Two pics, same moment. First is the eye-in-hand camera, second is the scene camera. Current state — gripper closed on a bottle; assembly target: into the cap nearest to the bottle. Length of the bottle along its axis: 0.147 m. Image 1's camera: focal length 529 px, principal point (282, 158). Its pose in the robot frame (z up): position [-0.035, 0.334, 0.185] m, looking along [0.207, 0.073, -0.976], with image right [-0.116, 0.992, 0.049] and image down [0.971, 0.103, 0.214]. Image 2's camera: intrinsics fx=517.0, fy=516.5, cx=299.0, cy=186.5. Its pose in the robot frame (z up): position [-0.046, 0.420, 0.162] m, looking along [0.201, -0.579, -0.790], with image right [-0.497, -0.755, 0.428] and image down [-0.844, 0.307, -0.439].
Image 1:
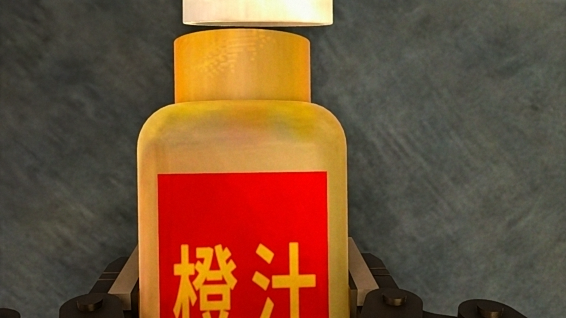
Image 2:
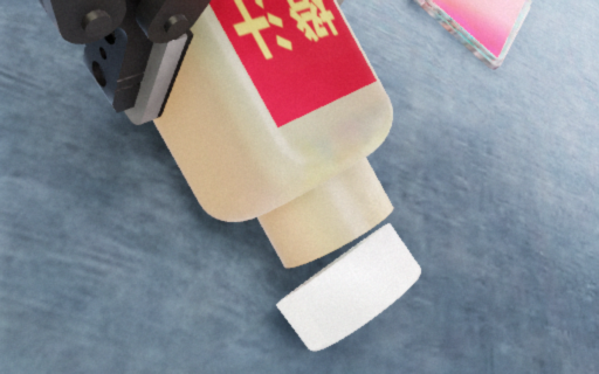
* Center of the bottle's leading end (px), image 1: (242, 44)
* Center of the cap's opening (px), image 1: (258, 24)
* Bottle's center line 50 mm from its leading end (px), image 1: (245, 236)
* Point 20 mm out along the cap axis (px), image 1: (258, 99)
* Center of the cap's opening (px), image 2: (332, 263)
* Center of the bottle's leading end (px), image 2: (338, 236)
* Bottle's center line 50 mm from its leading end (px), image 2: (252, 81)
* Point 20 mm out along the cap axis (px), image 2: (292, 206)
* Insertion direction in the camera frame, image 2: [0.58, 0.80, -0.13]
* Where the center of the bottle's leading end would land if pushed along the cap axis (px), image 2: (349, 251)
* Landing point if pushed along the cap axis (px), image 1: (242, 23)
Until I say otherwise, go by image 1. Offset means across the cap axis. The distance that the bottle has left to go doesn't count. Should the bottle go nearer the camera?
No
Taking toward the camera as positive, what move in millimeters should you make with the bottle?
-4 mm
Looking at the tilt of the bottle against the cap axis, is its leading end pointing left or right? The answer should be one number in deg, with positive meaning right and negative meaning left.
0
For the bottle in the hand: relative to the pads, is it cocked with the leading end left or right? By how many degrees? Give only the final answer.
Left, 1°
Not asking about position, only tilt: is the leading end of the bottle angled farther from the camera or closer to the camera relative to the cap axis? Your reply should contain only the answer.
Farther
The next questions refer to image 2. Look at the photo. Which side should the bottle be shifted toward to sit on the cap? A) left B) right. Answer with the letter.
A
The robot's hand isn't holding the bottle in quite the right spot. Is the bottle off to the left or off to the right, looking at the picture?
It's off to the right.
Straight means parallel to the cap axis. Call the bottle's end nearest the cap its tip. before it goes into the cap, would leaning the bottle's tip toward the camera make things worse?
no
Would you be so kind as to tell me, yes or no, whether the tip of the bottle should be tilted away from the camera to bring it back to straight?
No
